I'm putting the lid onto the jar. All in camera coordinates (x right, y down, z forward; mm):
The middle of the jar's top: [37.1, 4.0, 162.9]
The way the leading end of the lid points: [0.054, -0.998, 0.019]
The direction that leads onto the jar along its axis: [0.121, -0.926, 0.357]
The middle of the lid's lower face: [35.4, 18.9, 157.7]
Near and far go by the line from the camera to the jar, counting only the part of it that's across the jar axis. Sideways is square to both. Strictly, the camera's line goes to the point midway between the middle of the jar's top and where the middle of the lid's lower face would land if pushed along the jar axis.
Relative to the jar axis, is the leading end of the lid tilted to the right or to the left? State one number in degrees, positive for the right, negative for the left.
0.4
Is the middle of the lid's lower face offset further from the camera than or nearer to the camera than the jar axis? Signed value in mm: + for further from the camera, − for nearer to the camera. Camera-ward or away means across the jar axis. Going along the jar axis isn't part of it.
0.6
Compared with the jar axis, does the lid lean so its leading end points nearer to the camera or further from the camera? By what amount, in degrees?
nearer, 20.3°
